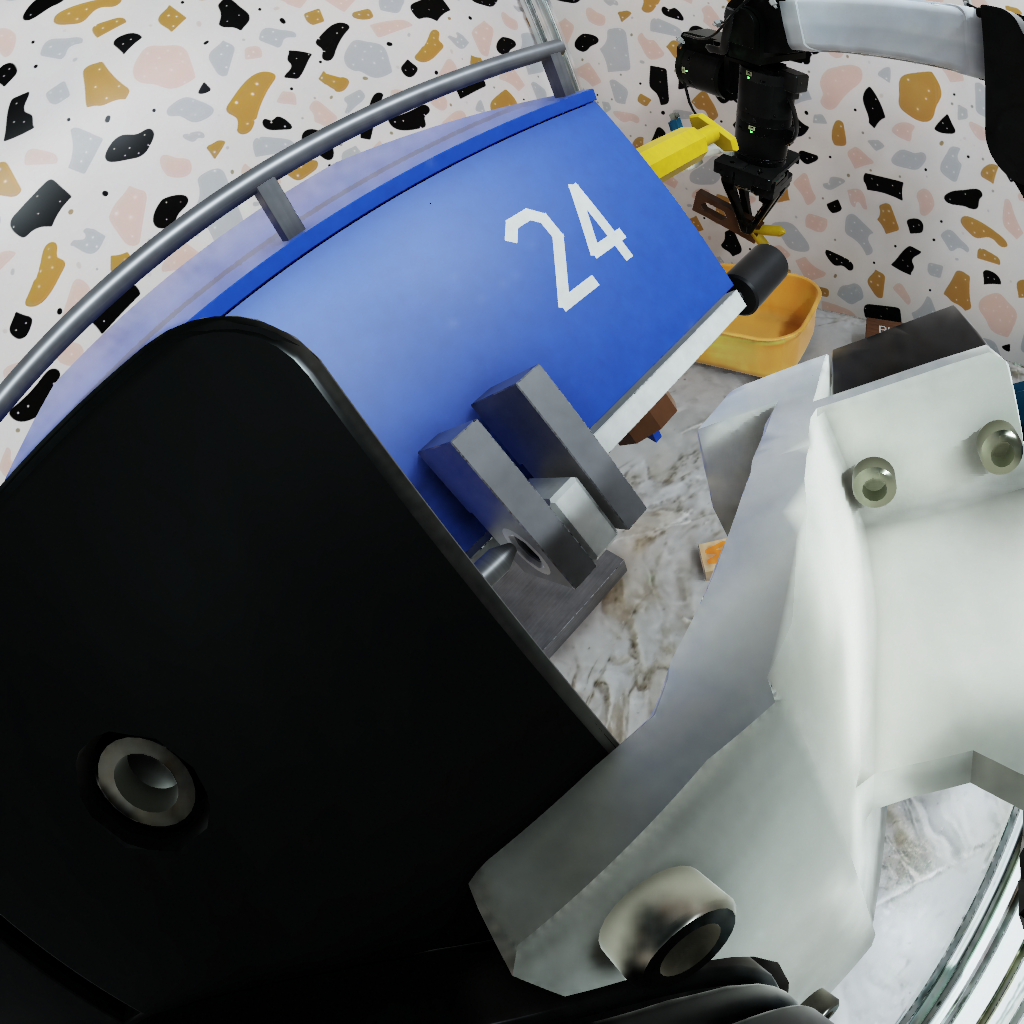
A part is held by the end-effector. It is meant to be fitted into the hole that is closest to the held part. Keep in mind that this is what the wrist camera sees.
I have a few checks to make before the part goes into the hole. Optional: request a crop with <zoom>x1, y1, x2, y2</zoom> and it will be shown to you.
<zoom>450, 480, 560, 590</zoom>
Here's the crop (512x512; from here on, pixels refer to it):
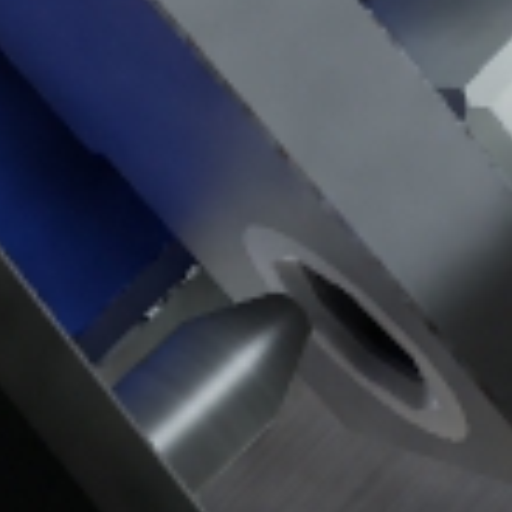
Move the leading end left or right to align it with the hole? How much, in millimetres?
3.1 mm right
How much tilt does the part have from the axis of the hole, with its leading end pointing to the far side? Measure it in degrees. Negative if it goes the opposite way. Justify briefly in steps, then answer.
If it were straight, the part would be seen about 77° from end-on
It's seen about 72° from end-on
Its tail end leans 77 - 72 = 5° to the near side, so its leading end points to the far side
Final answer: 5
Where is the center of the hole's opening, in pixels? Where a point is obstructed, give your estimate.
(354, 333)
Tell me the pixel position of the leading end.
(295, 308)
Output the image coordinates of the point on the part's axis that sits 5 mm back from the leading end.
(227, 372)
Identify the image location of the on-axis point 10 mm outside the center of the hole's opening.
(224, 468)
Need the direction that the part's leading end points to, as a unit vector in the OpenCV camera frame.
[0.69, -0.63, 0.35]
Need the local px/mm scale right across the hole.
18.9
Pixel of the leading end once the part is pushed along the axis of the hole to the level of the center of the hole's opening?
(317, 286)
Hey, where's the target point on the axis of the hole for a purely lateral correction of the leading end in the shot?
(333, 356)
